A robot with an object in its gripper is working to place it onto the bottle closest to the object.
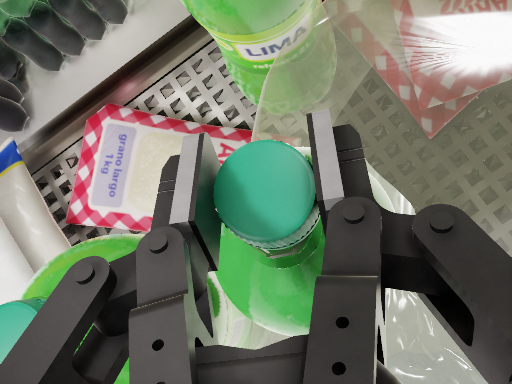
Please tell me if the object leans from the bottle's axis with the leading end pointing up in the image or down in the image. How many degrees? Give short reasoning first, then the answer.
Leading end at x=273, y=199
10 mm back along its center line: x=267, y=193
If it were straight, that would be at x=267, y=194
The difference has a component of 1.1 px up in the image
At about 3.34 px/mm, that's 1.1 / 3.34 = 0.3 mm
Its back end leans asin(0.3 / 10) = 2° that way, so its leading end points down in the image
Final answer: 2 degrees down
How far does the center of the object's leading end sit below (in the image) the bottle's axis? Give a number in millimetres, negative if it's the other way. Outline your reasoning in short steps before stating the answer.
Leading end at x=273, y=199, bottle at x=273, y=222
Gap along the axis ≈ 31.0 mm
Pushed straight on, it lands at x=288, y=212
Its miss has a component of 9.4 px up in the image
Scale that way ≈ 2.69 px/mm
Offset = 9.4 / 2.69 = 3.5 mm
Final answer: -3.5
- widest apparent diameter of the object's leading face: 100 px
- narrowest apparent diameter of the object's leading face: 97 px
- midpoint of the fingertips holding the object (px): x=263, y=158
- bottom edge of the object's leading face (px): x=273, y=250
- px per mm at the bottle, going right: 2.7
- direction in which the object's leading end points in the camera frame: [0.20, 0.20, 0.96]
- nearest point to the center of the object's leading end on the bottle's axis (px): x=256, y=211
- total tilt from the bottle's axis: 2 degrees
